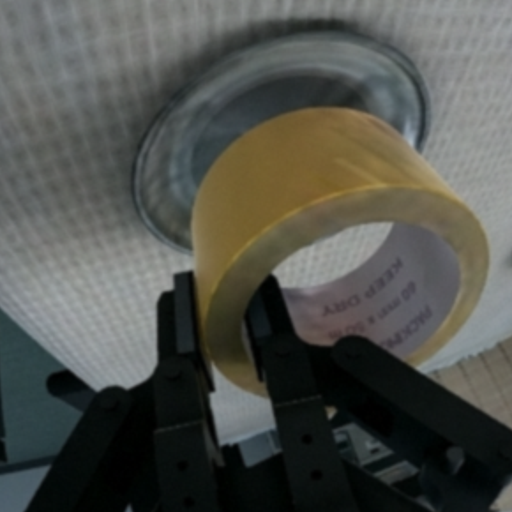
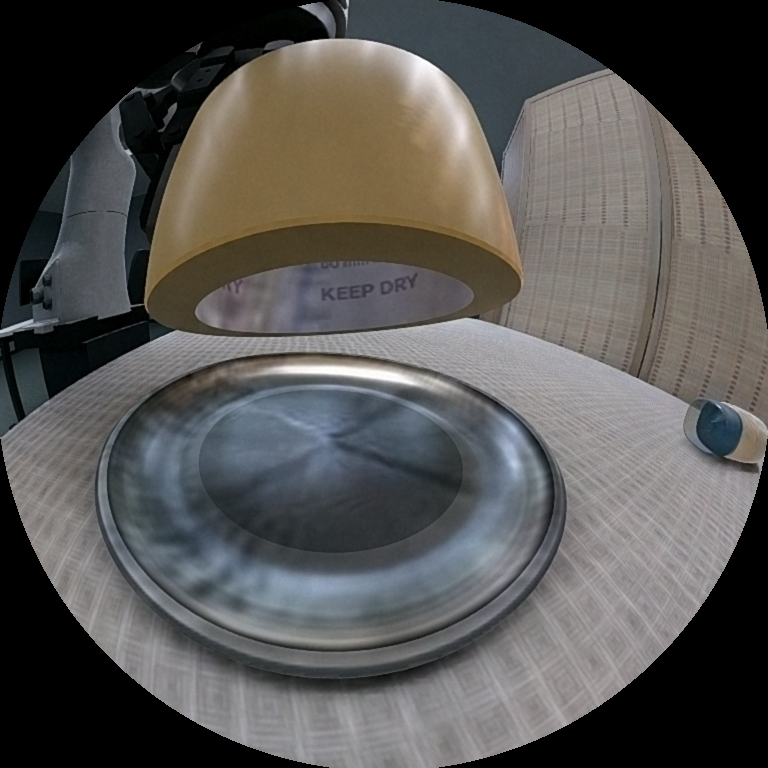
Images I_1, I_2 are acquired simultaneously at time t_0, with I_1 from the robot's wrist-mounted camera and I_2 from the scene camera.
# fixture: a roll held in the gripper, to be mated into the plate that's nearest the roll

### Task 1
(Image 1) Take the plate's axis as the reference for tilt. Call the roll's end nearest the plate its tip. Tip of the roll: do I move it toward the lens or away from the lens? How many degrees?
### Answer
Toward the lens, 19°
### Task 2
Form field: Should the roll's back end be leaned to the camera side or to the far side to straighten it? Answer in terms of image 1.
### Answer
The back end should be leaned 19° to the far side.
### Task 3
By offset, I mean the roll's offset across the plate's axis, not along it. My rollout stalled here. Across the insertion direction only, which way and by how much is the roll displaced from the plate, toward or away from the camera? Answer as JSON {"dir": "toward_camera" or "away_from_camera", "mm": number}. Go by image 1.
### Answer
{"dir": "toward_camera", "mm": 1.2}
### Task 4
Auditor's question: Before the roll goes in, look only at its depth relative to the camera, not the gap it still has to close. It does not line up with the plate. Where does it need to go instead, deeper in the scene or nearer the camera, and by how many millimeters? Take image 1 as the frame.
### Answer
Deeper in the scene, 1.2 mm
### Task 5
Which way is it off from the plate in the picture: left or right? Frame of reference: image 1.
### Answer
Left
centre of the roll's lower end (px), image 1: (313, 220)
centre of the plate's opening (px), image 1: (292, 170)
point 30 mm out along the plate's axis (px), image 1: (316, 224)
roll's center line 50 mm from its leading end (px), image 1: (353, 309)
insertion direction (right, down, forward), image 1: [-0.35, -0.81, 0.48]
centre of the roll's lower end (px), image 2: (335, 313)
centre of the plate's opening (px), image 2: (332, 408)
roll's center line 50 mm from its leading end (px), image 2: (332, 172)
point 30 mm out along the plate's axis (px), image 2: (339, 308)
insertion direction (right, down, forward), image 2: [-0.12, 0.93, 0.34]
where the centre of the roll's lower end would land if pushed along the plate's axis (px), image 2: (329, 406)
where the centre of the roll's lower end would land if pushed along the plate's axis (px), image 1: (290, 169)
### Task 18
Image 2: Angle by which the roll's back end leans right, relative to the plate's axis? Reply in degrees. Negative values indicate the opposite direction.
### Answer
-8
